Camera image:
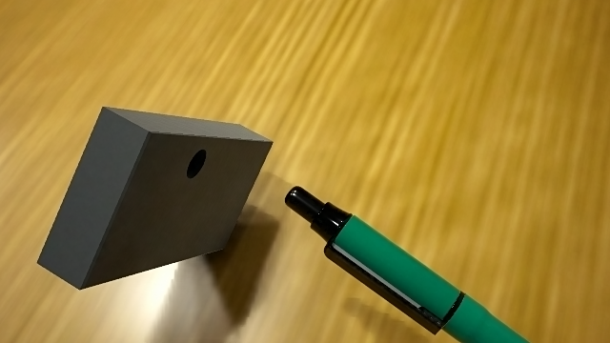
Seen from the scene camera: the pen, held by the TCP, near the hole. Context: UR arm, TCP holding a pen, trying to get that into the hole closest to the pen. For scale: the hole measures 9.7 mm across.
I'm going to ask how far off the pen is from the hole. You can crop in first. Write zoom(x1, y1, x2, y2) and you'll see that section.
zoom(180, 50, 440, 310)
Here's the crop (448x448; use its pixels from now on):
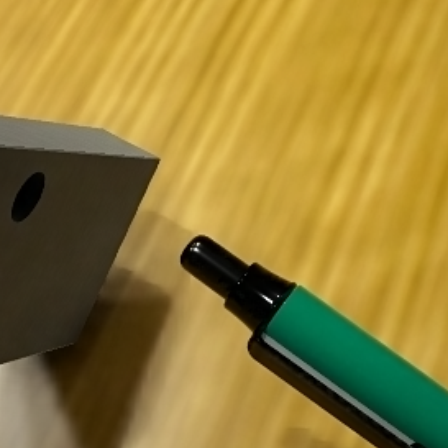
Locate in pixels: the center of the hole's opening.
(28, 197)
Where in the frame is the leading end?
(187, 246)
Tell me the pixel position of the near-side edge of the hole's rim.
(18, 192)
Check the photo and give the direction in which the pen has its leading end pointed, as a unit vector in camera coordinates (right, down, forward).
[-0.81, -0.57, 0.15]
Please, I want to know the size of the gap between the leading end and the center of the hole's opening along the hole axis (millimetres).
29.8 mm
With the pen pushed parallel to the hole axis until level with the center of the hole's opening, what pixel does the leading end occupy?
(37, 166)
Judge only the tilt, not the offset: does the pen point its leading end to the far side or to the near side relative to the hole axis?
Near side
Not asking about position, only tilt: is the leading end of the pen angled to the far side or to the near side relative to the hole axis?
Near side
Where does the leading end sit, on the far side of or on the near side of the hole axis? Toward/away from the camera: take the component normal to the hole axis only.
Near side
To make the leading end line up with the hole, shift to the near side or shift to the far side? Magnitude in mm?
Far side, 3.0 mm
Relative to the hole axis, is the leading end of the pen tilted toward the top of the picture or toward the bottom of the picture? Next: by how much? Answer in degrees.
Up, 8 deg
